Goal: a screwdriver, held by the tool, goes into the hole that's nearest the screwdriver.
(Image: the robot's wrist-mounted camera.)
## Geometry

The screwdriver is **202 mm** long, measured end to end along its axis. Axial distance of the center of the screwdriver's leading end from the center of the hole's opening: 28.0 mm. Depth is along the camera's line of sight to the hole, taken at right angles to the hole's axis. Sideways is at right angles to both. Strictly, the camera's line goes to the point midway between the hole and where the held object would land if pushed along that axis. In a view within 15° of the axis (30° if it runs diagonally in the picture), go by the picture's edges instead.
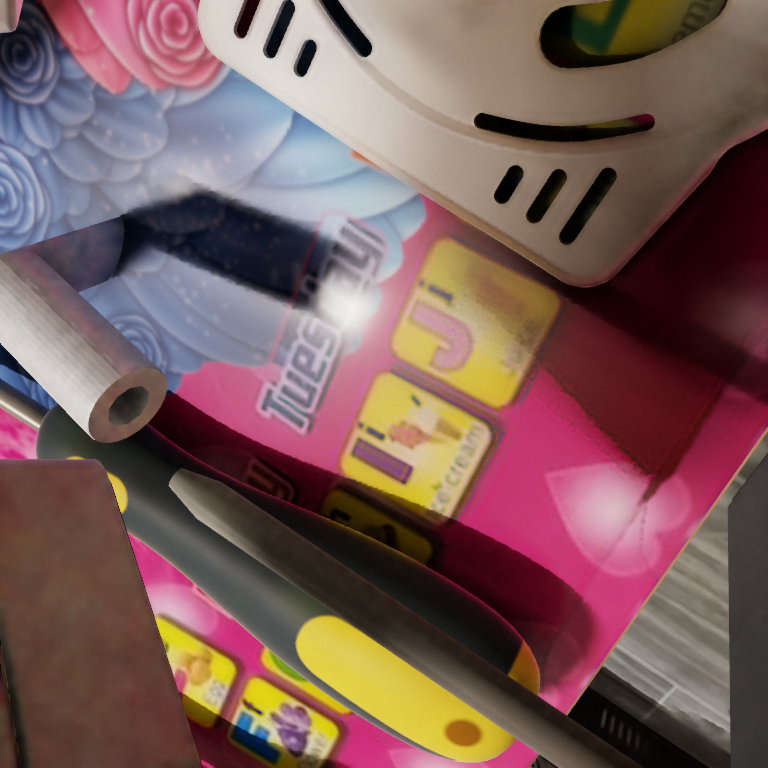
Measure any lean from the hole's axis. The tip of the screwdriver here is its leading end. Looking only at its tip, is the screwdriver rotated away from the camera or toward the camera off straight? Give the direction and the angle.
Toward the camera, 12°
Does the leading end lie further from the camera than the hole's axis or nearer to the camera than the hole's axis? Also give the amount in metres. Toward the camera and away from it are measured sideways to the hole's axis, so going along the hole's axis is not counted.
nearer, 0.020 m
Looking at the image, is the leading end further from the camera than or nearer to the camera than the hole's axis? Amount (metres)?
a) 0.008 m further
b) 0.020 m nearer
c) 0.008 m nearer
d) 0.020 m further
b
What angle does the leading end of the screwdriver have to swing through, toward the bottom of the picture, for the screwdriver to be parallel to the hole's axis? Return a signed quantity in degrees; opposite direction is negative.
-10
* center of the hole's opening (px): (128, 406)
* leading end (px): (175, 477)
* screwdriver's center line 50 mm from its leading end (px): (471, 680)
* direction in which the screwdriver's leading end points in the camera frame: [-0.83, -0.53, 0.15]
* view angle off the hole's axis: 56 degrees
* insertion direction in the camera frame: [-0.71, -0.58, 0.39]
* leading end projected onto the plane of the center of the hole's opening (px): (64, 365)
